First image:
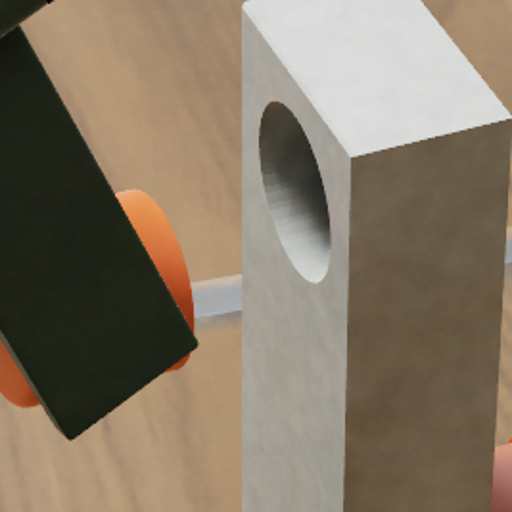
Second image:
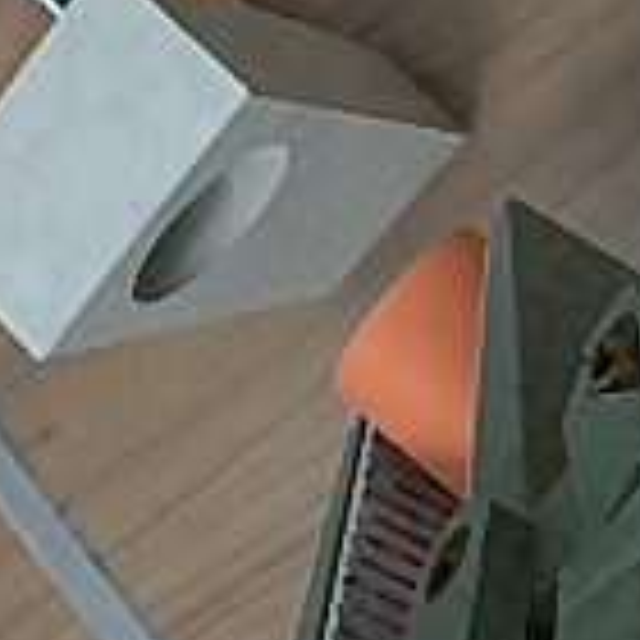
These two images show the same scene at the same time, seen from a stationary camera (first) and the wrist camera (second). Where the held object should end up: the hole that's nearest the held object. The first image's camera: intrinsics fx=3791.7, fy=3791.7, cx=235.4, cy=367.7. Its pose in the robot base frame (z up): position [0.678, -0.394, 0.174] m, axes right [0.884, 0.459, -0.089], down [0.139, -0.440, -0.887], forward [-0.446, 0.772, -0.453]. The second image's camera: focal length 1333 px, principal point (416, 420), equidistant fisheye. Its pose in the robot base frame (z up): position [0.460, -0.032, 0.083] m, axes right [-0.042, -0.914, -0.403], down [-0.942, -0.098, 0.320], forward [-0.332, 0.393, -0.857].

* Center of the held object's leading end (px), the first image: (154, 279)
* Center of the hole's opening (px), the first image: (294, 192)
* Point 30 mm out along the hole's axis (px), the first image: (107, 237)
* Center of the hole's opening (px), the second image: (211, 225)
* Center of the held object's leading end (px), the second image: (404, 308)
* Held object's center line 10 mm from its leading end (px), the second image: (463, 358)
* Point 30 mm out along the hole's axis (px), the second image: (374, 383)
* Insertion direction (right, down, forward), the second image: [-0.72, -0.69, 0.08]
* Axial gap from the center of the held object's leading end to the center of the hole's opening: 26.1 mm
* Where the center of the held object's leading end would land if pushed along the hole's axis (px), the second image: (261, 173)
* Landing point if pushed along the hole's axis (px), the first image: (318, 238)

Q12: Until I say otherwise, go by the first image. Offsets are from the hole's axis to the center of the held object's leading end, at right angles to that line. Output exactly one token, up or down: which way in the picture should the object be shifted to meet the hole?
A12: up

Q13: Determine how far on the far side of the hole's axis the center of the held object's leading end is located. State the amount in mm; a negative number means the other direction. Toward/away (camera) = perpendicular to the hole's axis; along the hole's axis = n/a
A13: -5.6

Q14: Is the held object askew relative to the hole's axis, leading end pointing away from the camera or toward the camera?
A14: Away
